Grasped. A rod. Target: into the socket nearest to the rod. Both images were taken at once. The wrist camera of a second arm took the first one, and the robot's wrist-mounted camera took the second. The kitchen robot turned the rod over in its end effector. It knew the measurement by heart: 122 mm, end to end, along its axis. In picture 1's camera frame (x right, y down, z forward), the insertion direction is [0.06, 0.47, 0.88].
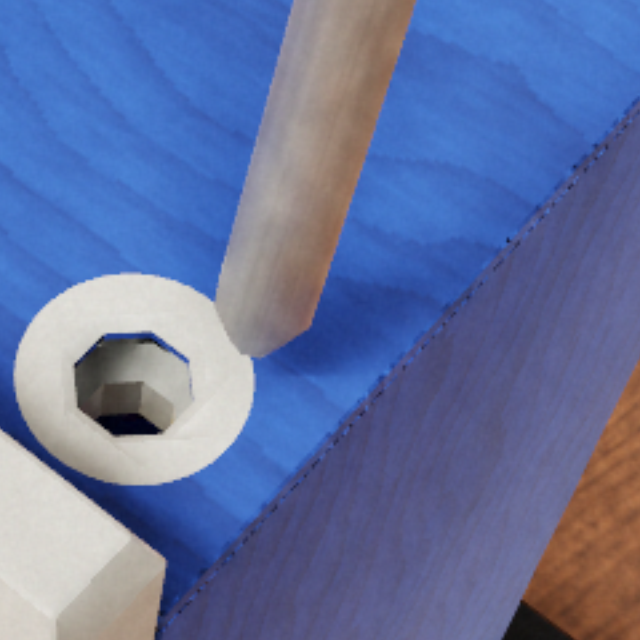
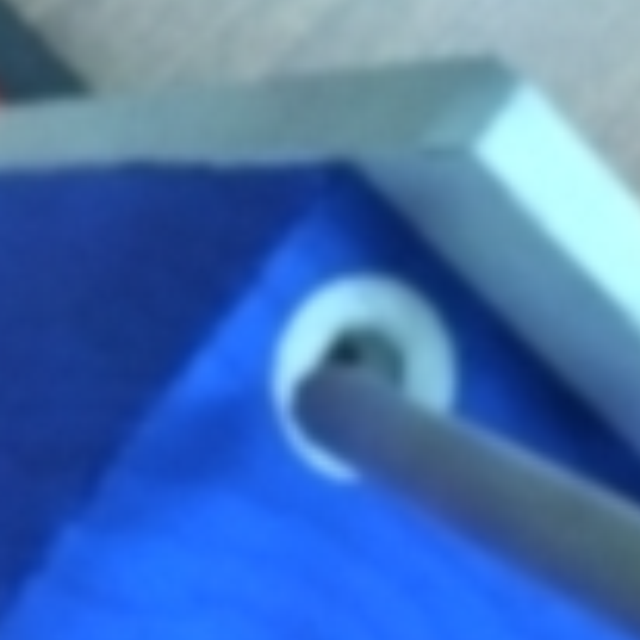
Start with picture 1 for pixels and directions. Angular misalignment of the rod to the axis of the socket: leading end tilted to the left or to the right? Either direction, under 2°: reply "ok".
Left

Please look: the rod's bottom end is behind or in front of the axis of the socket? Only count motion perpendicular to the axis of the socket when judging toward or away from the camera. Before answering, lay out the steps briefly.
Picture 1: leading end at (252, 341), socket at (133, 377)
Picture 2: leading end at (306, 391), socket at (366, 378)
Let g be the gap along the axis, d the offset away from picture 1's camera, and s the offset to the right in picture 1
s ≈ 8.3 mm
In picture 1 it looks 3.7 mm out along the axis: 0.46 g + 0.89 d - 0.04 s = 3.7
In picture 2 it looks 1.9 mm across the axis (down is positive): 1.0 d = 1.9
Solving: g = 5.1 mm, d = 1.9 mm
Final answer: Behind

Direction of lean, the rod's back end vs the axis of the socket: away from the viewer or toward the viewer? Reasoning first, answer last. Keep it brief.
Leading end at (252, 341)
30 mm back along its center line: (332, 71)
If it were straight, that would be at (297, 118)
The difference has a component of 55.1 px away from the viewer
At about 13.06 px/mm, that's 55.1 / 13.06 = 4.2 mm
Its back end leans asin(4.2 / 30) = 8° that way, so its leading end points toward the viewer
Final answer: Away

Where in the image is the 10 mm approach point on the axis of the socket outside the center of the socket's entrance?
(141, 314)

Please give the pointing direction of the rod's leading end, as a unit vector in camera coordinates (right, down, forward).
[-0.03, 0.58, 0.82]

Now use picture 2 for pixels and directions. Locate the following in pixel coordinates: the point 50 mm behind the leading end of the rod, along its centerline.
(599, 554)

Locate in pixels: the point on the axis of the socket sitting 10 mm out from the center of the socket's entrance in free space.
(422, 387)

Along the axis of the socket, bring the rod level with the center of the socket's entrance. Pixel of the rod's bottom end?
(281, 387)

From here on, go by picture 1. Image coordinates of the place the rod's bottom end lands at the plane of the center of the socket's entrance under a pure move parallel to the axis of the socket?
(246, 372)

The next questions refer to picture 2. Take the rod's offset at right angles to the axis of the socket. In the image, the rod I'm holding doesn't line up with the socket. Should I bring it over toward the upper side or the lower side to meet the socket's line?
upper

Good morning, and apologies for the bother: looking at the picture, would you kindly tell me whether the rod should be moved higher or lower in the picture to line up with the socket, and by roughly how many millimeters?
Higher, by 2.0 mm
